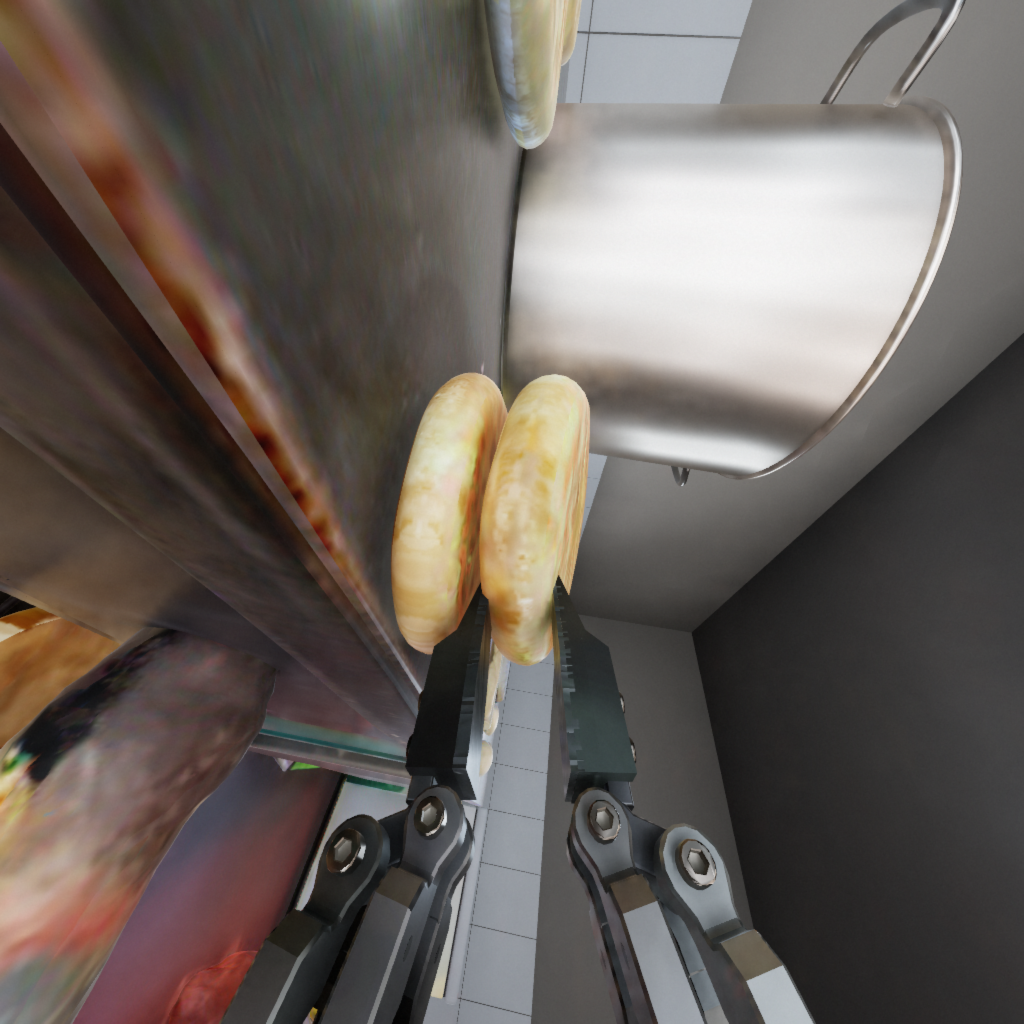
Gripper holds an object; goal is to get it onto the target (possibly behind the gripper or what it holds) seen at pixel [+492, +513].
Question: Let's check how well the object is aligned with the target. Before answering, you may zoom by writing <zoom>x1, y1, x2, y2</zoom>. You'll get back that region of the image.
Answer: <zoom>360, 320, 760, 720</zoom>
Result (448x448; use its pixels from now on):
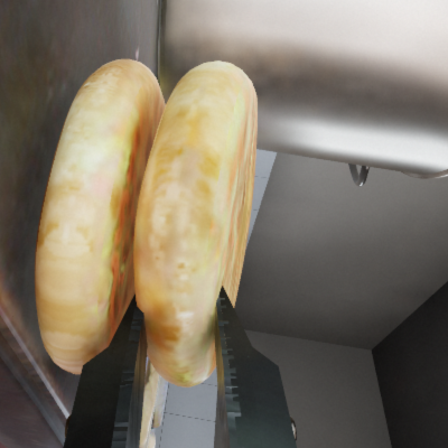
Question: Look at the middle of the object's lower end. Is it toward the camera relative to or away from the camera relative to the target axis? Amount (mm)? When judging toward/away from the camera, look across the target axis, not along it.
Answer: Unclear from this view: somewhere between 10 mm toward and 5 mm away. I'd look again from closer, or from another side.
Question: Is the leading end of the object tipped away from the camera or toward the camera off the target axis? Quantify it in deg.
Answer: Away, 12 degrees
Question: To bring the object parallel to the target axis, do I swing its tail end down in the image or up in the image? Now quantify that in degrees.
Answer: Down, 1 degree
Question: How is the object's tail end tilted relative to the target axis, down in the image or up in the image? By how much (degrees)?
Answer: Up, 1 degree
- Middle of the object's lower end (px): (180, 216)
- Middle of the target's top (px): (147, 216)
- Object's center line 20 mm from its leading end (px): (230, 222)
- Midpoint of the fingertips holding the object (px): (181, 283)
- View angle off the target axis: 82 degrees
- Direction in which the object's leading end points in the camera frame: [-0.96, -0.12, 0.27]
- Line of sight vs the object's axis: 76 degrees
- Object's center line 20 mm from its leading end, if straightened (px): (230, 223)
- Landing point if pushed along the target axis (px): (148, 212)
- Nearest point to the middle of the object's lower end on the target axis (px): (180, 221)
